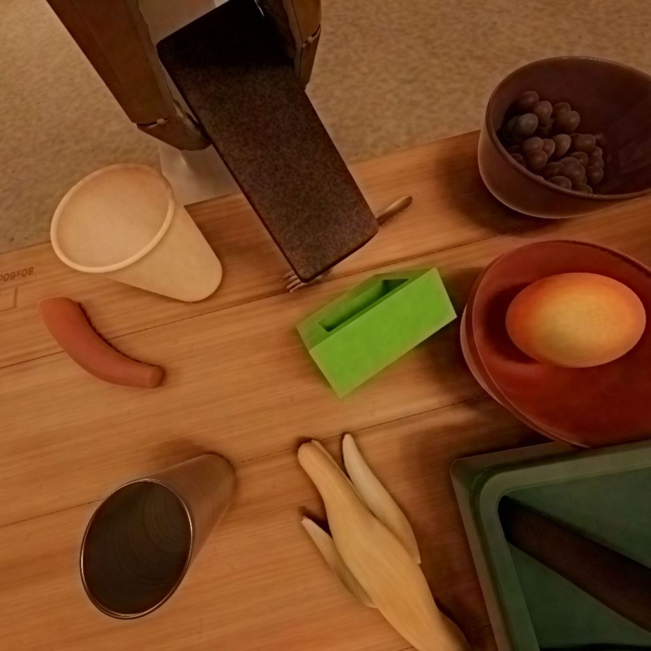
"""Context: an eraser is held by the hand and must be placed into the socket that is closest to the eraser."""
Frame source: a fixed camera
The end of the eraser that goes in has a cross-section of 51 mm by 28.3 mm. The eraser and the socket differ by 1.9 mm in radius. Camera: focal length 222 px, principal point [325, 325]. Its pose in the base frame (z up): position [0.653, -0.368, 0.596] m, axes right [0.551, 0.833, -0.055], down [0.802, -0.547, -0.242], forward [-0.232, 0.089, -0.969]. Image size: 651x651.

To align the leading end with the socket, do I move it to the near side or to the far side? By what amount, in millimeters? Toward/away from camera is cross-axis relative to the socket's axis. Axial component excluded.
Hard to tell from this view: somewhere between 9.0 mm to the near side and 2.0 mm to the far side. A closer look or another angle would help.
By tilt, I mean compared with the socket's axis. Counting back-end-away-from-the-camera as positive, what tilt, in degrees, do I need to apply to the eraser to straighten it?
-7 degrees
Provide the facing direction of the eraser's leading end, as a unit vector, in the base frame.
[0.93, 0.00, -0.37]
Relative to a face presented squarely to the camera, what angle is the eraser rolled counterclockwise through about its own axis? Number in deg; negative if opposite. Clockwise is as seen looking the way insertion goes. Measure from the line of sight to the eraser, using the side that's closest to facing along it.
13
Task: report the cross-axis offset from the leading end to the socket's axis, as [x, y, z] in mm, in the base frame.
[0.5, -1.5, 0.9]
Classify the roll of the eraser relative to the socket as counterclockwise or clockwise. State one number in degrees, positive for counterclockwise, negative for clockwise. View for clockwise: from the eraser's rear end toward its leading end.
-4
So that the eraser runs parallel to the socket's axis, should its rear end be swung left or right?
Right
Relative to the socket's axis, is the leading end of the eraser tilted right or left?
Right
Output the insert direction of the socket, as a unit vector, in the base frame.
[0.88, 0.00, -0.48]
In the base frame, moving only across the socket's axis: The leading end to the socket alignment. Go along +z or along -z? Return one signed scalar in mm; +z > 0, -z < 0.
0.9
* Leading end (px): [338, 261]
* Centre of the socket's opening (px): [359, 302]
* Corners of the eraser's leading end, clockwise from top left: [304, 281], [380, 232], [366, 245], [304, 285]
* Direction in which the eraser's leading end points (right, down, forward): [0.54, 0.83, 0.14]
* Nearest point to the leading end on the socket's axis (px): [337, 262]
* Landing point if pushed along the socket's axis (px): [360, 301]
